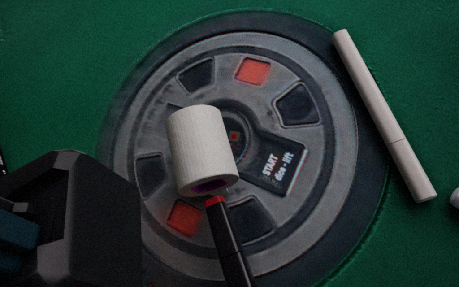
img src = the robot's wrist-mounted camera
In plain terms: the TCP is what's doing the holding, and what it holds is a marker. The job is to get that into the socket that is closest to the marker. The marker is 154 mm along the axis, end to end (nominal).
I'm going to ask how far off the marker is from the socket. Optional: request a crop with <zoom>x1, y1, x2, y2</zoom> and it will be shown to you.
<zoom>130, 147, 270, 287</zoom>
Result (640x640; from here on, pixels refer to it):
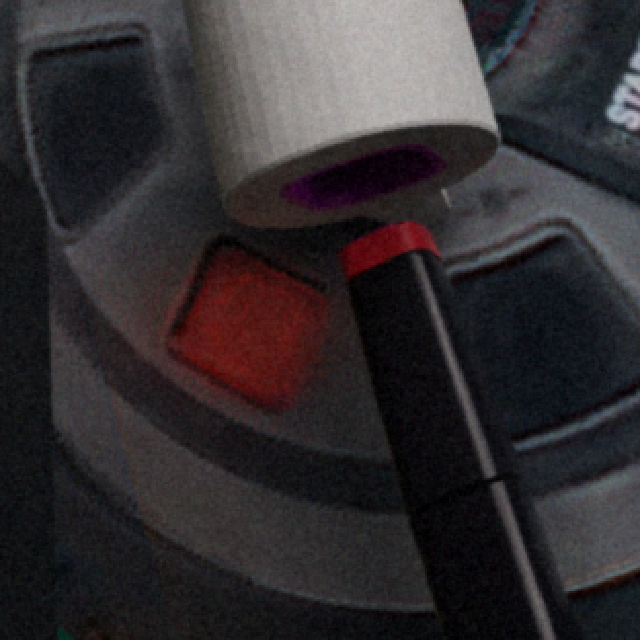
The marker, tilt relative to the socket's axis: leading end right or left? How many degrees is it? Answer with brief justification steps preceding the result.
Leading end at (383, 239)
50 mm back along its center line: (501, 601)
If it were straight, that would be at (477, 610)
The difference has a component of 26.0 px right
At about 7.88 px/mm, that's 26.0 / 7.88 = 3.3 mm
Its rear end leans asin(3.3 / 50) = 4° that way, so its leading end points left
Answer: 4° left
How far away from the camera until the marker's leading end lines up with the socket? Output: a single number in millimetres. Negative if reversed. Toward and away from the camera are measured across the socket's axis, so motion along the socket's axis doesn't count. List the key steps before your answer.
Leading end at (383, 239), socket at (365, 179)
Gap along the axis ≈ 6.8 mm
Pushed straight in, it lands at (372, 194)
Its miss has a component of 16.4 px farther from the camera
Scale that way ≈ 1.93 px/mm
Offset = 16.4 / 1.93 = 8.5 mm
Answer: -8.5
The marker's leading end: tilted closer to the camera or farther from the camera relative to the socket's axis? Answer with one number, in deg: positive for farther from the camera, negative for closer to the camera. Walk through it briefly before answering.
If it were straight, the marker would be seen about 76° from end-on
It's seen about 72° from end-on
Its rear end leans 76 - 72 = 4° closer to the camera, so its leading end points farther from the camera
Answer: 4
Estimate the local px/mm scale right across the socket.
7.3
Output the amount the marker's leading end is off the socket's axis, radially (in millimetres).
8.5
